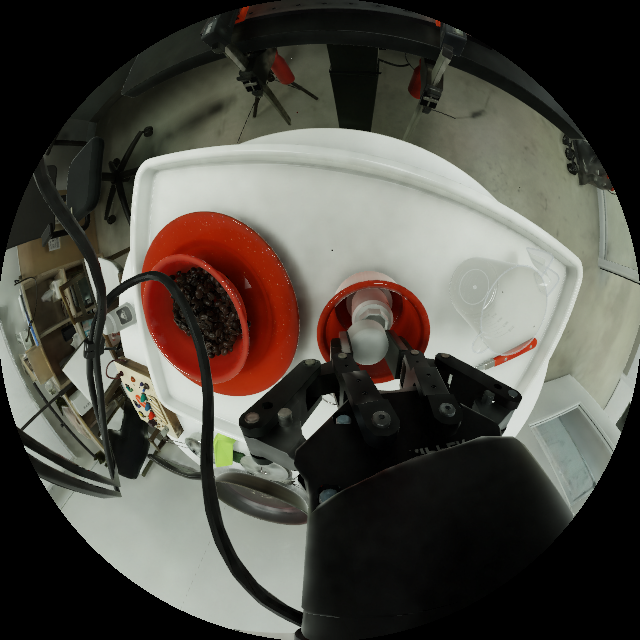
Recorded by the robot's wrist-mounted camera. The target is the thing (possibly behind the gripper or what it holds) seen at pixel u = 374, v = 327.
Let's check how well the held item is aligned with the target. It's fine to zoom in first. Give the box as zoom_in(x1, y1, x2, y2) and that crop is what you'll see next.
zoom_in(320, 280, 420, 380)
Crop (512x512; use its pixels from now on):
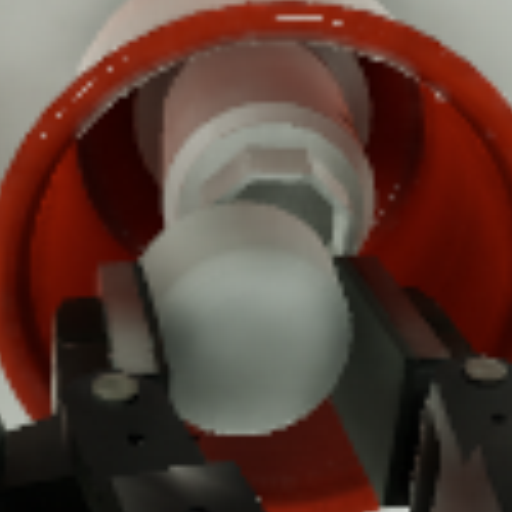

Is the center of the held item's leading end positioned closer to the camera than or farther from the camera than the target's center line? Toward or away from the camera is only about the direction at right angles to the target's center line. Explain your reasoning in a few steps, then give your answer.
Leading end at (233, 301), target at (278, 245)
Gap along the axis ≈ 14.1 mm
Pushed straight on, it lands at (230, 261)
Its miss has a component of 9.6 px farther from the camera
Scale that way ≈ 5.65 px/mm
Offset = 9.6 / 5.65 = 1.7 mm
Answer: farther

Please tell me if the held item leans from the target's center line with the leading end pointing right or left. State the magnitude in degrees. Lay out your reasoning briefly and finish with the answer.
Leading end at (233, 301)
10 mm back along its center line: (245, 333)
If it were straight, that would be at (235, 334)
The difference has a component of 9.7 px right
At about 7.01 px/mm, that's 9.7 / 7.01 = 1.4 mm
Its tail end leans asin(1.4 / 10) = 8° that way, so its leading end points left
Answer: 8 degrees left

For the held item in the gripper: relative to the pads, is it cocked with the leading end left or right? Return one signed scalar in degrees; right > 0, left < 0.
0
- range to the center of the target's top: 18.3 cm
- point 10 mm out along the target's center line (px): (283, 272)
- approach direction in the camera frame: [0.15, -0.38, 0.91]
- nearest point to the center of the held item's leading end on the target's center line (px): (285, 284)
